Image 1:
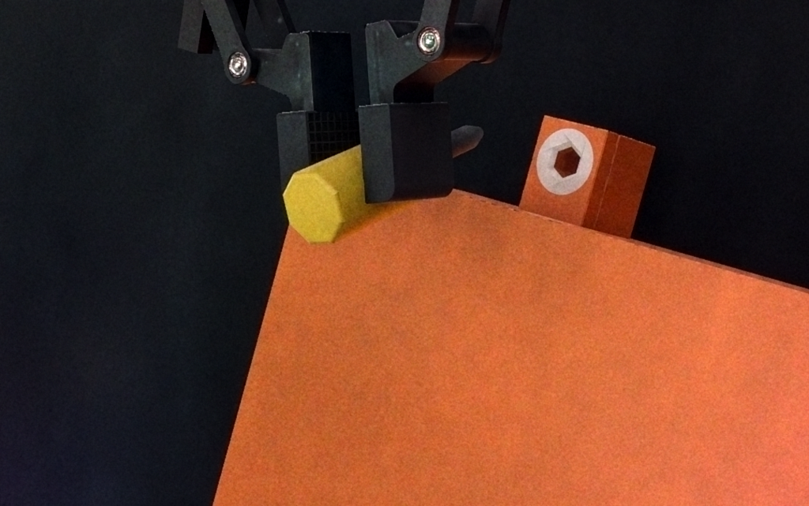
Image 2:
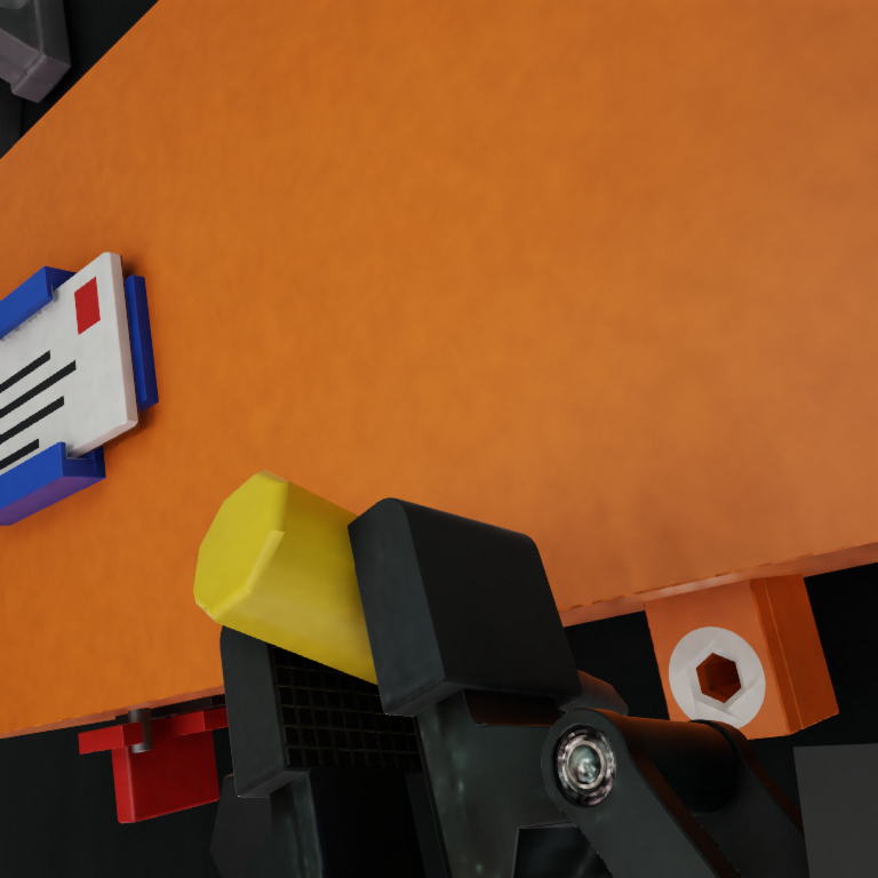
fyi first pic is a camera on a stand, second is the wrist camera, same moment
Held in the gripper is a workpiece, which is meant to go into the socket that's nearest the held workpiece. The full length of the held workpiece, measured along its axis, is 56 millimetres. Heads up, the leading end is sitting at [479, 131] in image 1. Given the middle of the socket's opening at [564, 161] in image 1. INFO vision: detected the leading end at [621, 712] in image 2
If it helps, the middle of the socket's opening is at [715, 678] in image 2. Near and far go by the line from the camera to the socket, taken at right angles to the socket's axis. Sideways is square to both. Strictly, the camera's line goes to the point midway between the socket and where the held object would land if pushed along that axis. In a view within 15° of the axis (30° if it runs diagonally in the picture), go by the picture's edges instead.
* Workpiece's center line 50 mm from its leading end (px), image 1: [330, 200]
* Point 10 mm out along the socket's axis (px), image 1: [539, 153]
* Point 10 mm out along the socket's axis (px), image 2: [684, 687]
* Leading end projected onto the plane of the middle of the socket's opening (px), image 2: [727, 682]
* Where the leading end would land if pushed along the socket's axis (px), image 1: [559, 156]
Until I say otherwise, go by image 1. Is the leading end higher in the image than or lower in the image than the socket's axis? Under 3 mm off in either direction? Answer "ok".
ok
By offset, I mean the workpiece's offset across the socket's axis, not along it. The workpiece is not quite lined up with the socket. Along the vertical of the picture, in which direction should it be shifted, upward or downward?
Downward
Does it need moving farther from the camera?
No.
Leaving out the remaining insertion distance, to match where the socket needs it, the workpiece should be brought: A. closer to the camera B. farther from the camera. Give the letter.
A
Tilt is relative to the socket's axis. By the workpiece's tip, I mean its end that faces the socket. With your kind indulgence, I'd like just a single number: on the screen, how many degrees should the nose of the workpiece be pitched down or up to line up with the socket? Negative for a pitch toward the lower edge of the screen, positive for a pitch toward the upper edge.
-24°
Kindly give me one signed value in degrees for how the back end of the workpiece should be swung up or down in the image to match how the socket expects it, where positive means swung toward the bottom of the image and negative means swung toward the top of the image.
-24°
